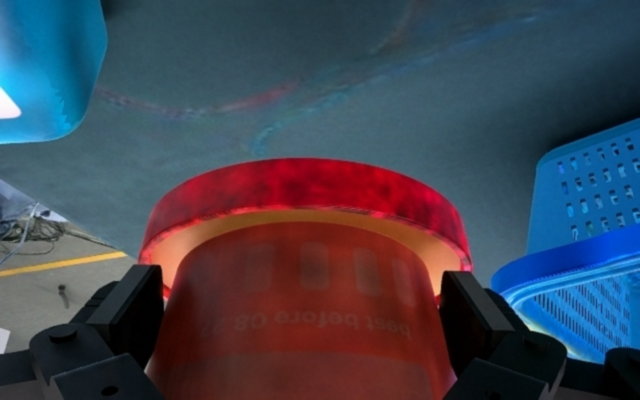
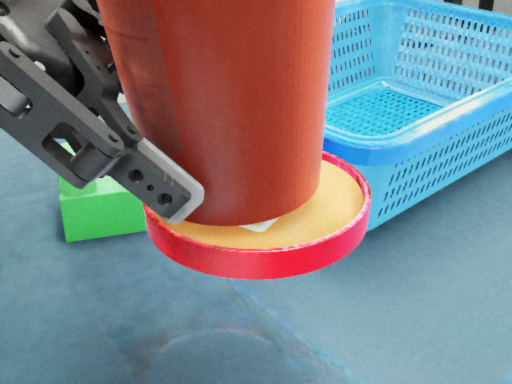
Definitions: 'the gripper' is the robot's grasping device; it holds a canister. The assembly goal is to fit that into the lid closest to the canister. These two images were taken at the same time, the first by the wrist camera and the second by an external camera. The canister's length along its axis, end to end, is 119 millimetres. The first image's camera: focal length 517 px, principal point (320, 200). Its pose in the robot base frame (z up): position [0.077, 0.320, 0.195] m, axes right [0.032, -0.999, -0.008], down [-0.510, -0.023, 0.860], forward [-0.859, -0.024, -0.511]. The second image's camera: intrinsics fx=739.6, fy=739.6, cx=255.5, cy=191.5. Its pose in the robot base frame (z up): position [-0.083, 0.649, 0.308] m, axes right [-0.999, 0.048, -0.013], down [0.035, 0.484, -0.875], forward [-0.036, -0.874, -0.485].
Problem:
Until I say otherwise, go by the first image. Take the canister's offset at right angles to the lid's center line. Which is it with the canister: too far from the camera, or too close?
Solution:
Too close to the camera, 9.9 mm.
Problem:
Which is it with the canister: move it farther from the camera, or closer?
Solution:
Move it farther from the camera, 9.9 mm.
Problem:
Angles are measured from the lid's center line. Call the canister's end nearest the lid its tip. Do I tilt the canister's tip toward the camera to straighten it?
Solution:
Yes.
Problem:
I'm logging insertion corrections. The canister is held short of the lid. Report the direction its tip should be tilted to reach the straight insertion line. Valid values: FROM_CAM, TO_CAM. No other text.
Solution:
TO_CAM
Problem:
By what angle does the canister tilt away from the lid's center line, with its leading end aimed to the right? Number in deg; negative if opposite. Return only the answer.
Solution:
-1
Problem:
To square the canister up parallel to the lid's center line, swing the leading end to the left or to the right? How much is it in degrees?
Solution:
Right, 1 degree
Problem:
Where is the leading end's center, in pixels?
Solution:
(303, 284)
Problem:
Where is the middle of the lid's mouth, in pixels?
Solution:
(306, 285)
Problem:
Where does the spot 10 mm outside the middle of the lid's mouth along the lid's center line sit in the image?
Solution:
(305, 313)
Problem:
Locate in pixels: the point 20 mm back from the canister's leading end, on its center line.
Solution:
(302, 342)
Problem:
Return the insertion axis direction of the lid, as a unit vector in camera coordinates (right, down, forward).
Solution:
[0.01, -0.86, 0.51]
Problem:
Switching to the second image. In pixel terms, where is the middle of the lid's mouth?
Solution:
(256, 189)
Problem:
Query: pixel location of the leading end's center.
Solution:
(237, 185)
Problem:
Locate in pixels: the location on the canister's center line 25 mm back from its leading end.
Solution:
(232, 139)
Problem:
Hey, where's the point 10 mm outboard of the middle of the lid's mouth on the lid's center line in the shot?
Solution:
(256, 171)
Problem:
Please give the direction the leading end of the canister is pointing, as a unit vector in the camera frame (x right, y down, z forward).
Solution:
[0.08, 0.88, 0.47]
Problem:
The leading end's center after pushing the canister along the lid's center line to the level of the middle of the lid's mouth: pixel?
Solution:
(237, 190)
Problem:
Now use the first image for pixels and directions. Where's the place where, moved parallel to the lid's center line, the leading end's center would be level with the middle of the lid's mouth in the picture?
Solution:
(303, 275)
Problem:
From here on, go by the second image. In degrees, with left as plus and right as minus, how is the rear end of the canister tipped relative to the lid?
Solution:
+4°
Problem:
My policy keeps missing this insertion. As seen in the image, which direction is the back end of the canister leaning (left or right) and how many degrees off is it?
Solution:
Left, 4 degrees
